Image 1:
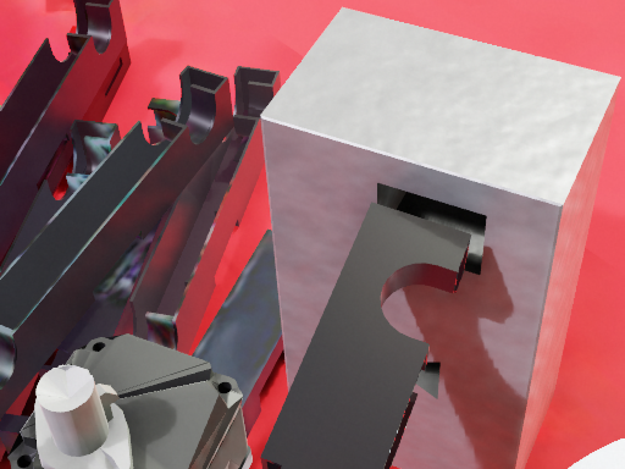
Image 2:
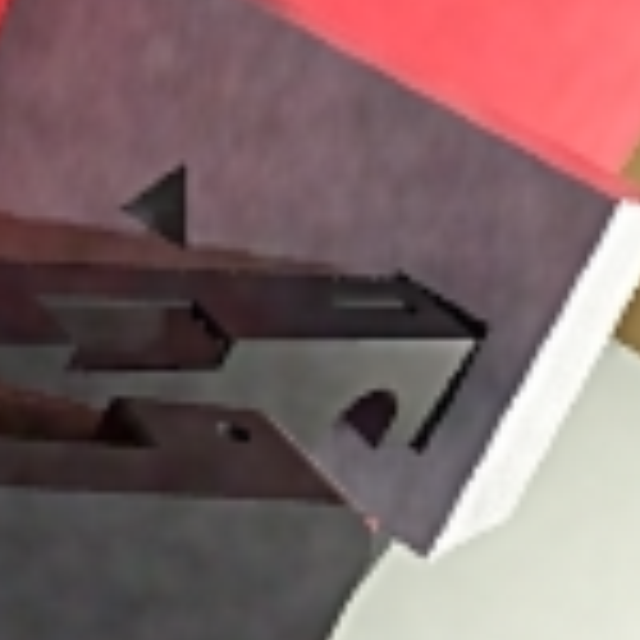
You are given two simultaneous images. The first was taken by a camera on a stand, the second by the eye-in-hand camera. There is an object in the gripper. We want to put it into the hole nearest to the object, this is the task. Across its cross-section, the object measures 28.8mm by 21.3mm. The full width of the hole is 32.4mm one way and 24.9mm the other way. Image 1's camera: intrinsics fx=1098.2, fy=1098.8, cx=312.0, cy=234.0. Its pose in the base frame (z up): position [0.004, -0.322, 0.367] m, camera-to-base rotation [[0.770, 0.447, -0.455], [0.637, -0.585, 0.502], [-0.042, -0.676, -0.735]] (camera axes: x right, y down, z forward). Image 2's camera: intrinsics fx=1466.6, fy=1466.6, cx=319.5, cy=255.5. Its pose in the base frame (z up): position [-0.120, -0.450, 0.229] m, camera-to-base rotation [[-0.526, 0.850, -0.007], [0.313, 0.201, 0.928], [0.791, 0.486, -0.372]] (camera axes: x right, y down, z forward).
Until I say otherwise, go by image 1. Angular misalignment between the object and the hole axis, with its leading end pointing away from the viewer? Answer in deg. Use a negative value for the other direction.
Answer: -10
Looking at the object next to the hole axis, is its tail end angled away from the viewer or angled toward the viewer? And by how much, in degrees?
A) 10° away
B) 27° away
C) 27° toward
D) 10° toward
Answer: A
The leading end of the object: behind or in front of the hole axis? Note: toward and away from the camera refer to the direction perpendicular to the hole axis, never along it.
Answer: in front
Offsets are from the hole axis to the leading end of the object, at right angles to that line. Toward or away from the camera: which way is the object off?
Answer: Toward the camera
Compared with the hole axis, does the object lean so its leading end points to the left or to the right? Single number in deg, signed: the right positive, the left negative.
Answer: -6
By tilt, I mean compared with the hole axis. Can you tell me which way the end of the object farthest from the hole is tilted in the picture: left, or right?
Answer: Right
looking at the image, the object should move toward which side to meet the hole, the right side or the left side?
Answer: the right side
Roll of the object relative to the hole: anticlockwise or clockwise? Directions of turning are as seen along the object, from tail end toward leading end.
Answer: clockwise
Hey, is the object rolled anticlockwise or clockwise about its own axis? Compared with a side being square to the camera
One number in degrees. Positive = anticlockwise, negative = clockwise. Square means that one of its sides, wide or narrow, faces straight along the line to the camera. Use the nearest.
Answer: +7
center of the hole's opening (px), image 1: (429, 229)
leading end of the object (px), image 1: (418, 237)
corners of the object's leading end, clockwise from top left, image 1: (371, 201), (471, 234), (463, 271), (369, 240)
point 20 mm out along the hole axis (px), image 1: (402, 278)
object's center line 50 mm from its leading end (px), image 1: (356, 392)
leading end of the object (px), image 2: (407, 362)
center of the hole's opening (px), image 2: (409, 361)
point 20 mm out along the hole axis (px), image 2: (372, 369)
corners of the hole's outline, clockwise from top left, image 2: (396, 269), (491, 326), (422, 455), (331, 395)
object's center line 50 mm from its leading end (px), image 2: (261, 367)
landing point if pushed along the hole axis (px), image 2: (417, 360)
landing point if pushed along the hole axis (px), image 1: (425, 224)
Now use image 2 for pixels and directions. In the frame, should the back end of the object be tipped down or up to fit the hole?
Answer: down
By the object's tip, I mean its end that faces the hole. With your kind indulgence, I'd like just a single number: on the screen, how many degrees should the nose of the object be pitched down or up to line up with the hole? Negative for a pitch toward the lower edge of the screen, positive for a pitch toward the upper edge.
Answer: +5°
